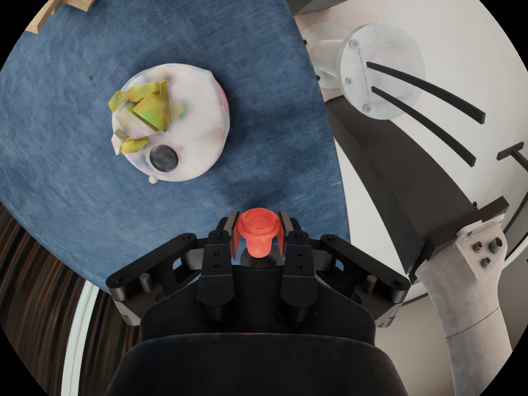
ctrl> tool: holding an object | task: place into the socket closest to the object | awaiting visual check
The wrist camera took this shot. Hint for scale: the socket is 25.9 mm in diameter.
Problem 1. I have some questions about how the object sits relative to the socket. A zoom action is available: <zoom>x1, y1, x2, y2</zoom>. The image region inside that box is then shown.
<zoom>210, 180, 310, 280</zoom>
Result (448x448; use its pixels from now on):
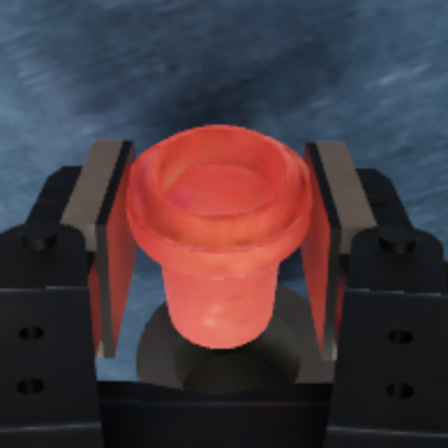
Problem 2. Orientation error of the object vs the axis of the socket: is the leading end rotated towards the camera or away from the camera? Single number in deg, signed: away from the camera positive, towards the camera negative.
-9
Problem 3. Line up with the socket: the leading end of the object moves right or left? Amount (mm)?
right, 3.1 mm
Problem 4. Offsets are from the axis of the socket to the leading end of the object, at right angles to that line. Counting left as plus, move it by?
-3.1 mm
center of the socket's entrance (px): [237, 356]
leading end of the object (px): [220, 314]
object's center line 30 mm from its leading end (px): [219, 194]
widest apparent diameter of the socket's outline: 128 px
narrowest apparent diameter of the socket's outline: 109 px
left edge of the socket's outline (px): [172, 356]
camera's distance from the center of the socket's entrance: 18.5 cm
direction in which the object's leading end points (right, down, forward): [-0.01, 0.83, 0.56]
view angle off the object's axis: 41°
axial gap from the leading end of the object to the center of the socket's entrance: 16.6 mm
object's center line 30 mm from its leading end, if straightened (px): [218, 215]
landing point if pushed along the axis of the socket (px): [221, 357]
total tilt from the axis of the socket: 9°
